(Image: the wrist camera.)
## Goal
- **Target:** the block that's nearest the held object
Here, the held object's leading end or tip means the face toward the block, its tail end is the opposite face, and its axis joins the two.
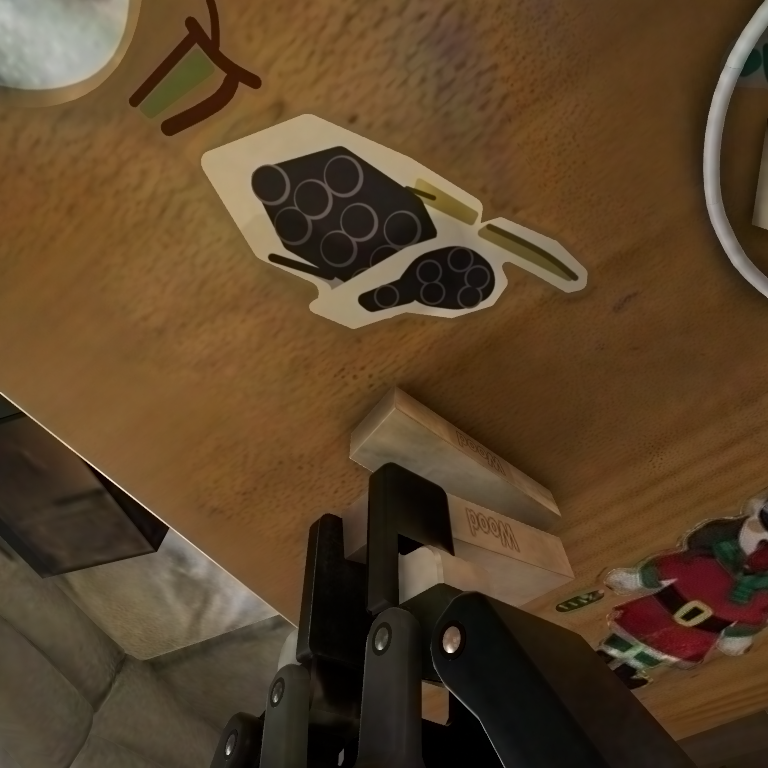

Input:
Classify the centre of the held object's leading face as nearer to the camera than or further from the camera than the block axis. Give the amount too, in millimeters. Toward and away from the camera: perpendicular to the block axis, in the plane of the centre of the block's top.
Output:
3 mm further
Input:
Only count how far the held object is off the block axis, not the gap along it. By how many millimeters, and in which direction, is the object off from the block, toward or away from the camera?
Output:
3 mm away from the camera
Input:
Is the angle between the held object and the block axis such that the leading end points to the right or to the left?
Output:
Left
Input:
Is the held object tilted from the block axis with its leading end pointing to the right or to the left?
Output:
Left
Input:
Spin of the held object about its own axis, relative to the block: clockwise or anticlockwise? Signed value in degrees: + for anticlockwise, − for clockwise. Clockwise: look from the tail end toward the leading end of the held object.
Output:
-1
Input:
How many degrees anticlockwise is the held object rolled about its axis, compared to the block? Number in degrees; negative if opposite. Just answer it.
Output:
-1
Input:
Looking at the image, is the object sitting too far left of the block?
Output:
Yes
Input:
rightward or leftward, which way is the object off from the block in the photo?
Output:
leftward
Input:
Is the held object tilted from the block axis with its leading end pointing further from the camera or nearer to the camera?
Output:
Nearer
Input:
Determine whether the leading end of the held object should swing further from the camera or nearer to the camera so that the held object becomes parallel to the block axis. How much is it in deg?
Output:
18 degrees further
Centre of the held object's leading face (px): [458, 526]
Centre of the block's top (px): [459, 489]
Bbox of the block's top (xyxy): [346, 405, 564, 559]
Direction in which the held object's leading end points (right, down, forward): [-0.11, -0.71, 0.70]
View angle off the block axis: 41 degrees
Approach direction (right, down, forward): [-0.01, -0.47, 0.88]
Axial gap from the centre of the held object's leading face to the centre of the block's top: 14 mm
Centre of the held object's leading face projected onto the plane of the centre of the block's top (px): [453, 496]
